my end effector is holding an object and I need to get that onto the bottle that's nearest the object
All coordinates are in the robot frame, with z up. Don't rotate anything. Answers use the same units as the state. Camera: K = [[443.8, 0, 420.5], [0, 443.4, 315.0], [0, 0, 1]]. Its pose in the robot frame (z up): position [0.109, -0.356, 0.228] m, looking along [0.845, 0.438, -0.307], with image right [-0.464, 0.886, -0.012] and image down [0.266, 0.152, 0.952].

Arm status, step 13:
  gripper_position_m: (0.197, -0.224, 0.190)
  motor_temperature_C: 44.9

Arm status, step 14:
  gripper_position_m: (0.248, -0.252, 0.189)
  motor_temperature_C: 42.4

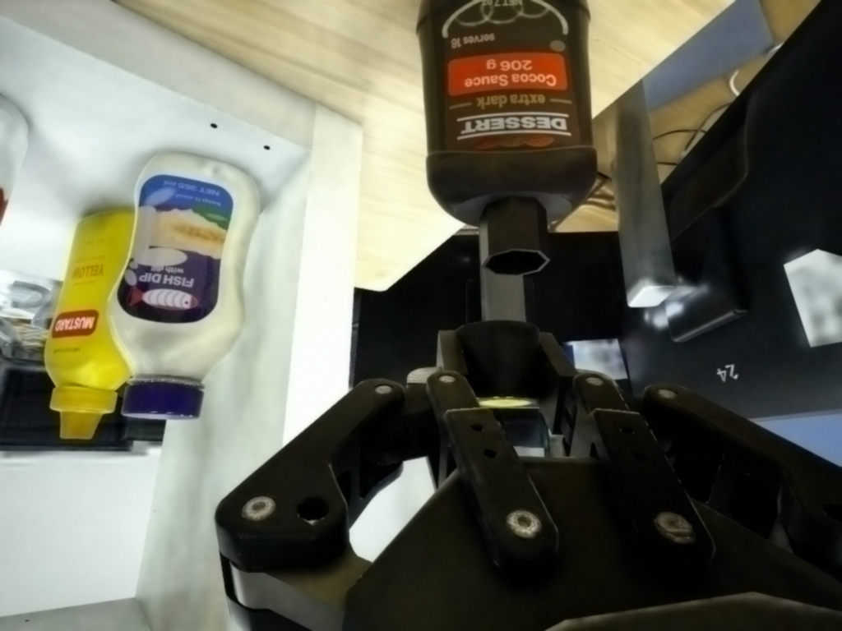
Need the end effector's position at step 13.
(0.197, -0.224, 0.190)
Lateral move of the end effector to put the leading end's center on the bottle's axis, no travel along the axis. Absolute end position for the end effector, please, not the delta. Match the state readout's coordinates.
(0.242, -0.246, 0.189)
